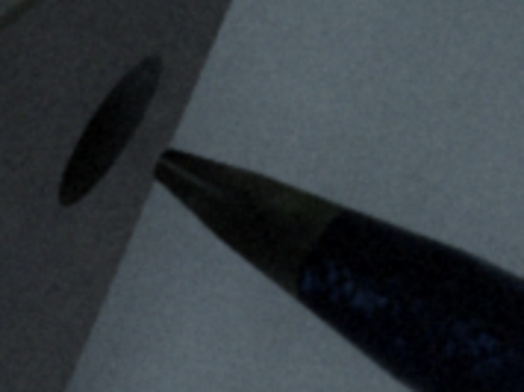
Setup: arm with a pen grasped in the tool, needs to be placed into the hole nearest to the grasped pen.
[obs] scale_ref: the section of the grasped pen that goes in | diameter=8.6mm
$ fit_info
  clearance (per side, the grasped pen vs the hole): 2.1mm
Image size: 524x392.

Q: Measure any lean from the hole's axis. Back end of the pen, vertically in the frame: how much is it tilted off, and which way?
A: 3°, up
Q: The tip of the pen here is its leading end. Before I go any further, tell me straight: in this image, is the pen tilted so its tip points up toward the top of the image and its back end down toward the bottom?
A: No
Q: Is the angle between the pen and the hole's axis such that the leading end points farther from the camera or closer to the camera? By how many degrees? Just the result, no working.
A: farther, 8 degrees
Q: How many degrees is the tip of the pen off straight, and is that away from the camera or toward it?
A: 8°, away from the camera
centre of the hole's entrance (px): (110, 130)
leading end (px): (163, 162)
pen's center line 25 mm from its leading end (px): (455, 329)
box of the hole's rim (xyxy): [58, 54, 161, 206]
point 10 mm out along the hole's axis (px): (224, 204)
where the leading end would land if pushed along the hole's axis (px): (112, 130)
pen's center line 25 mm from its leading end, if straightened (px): (454, 349)
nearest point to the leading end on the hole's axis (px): (161, 163)
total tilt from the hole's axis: 8 degrees
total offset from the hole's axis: 0.3 mm
